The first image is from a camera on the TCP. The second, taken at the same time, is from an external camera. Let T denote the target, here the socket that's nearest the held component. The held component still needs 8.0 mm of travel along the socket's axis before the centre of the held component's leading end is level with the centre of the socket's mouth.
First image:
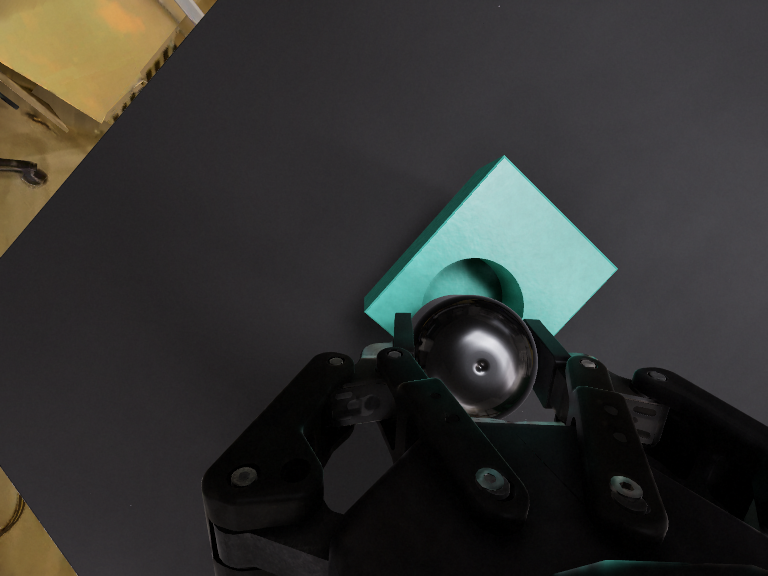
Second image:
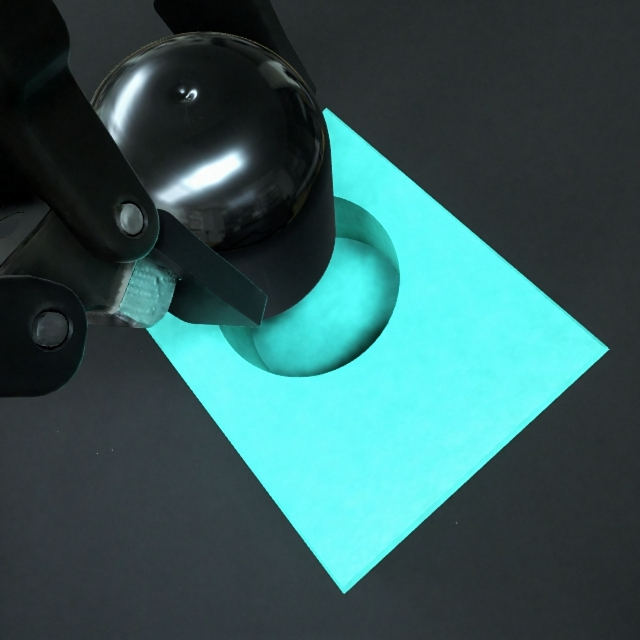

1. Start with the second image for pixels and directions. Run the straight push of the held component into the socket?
No. Tilt the held component's rear end 11° left and 3° down in the image, pivoting on its leading end. Move the held component 16 mm right and 12 mm down in the image. Then guide it straight in.
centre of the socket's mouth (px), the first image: (473, 309)
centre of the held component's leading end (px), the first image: (456, 347)
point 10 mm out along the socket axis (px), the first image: (479, 314)
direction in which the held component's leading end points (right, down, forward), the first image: [0.03, 0.03, 1.00]
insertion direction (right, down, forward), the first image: [-0.05, -0.15, 0.99]
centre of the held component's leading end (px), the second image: (239, 233)
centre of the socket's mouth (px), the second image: (302, 281)
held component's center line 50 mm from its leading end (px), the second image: (187, 104)
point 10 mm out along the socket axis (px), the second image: (292, 268)
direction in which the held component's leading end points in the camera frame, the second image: [0.05, 0.32, 0.95]
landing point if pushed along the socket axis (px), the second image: (250, 245)
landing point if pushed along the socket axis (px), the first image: (452, 342)

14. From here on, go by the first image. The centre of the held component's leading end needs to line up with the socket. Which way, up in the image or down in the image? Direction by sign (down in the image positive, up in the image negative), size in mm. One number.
-17

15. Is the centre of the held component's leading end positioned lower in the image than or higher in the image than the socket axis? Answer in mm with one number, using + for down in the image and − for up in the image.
17
